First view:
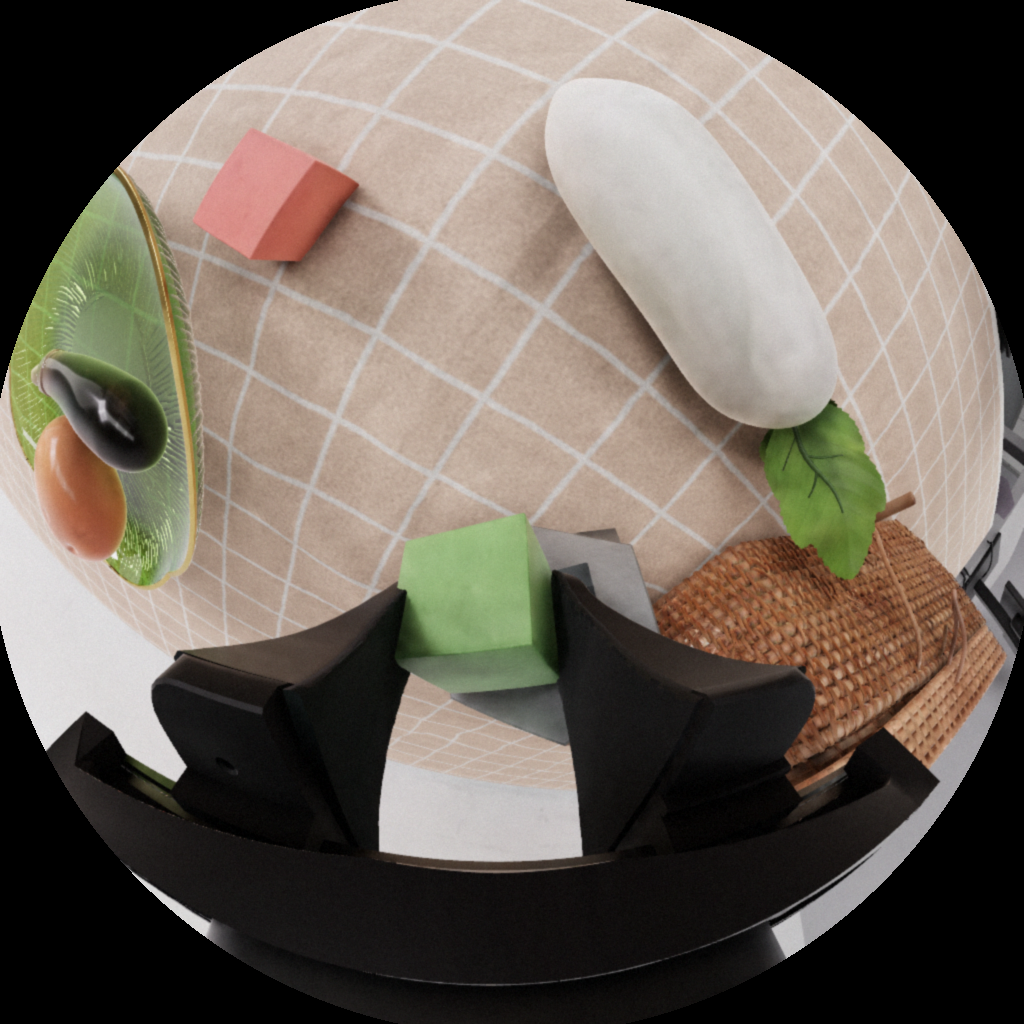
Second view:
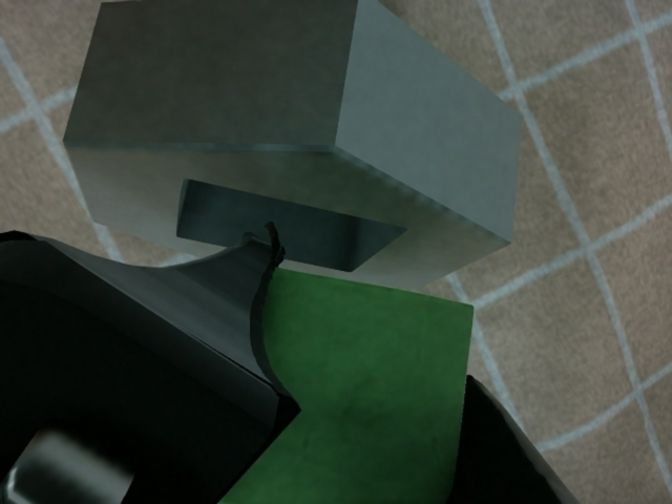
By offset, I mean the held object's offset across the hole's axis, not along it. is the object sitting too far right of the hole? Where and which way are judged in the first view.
no
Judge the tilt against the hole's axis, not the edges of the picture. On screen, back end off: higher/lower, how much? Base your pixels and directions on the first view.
Higher, 4°
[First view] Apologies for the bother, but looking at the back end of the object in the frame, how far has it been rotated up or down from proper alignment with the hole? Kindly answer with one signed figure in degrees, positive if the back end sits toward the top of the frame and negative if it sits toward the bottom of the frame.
+4°
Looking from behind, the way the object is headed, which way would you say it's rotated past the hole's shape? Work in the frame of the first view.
Clockwise.
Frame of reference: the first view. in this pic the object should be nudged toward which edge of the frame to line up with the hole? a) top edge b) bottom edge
a
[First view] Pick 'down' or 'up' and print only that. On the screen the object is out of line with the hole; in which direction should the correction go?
up
